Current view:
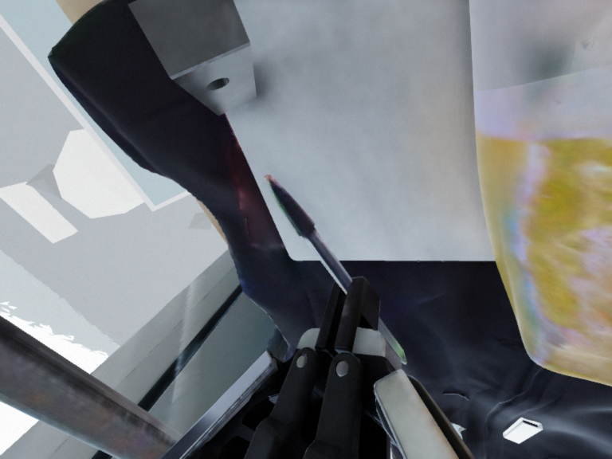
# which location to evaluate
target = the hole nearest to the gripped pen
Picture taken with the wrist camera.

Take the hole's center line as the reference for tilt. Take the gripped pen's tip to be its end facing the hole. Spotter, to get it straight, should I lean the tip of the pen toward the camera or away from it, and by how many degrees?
Toward the camera, 5°
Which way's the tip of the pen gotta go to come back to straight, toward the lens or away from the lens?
Toward
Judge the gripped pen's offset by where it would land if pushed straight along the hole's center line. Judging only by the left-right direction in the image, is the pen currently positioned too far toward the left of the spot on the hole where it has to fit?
No
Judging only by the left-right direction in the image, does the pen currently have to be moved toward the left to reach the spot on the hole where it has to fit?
Yes
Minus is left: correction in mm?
-1.1 mm
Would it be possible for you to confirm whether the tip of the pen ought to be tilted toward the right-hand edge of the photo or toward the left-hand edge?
It ought to be tilted toward the right-hand edge.
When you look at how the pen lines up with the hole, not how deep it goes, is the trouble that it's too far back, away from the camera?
Yes
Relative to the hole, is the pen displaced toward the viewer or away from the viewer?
Away from the viewer
